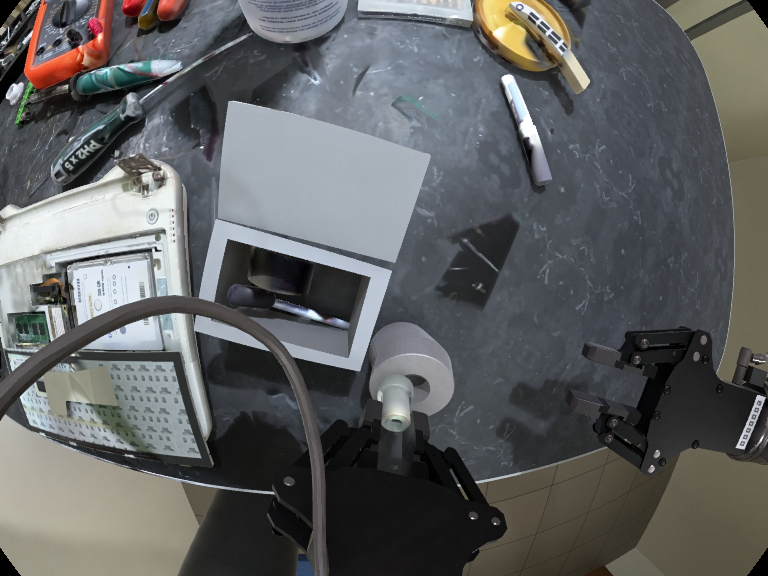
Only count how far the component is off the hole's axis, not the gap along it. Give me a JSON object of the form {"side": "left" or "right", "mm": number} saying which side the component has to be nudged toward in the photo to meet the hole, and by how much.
{"side": "right", "mm": 9.0}
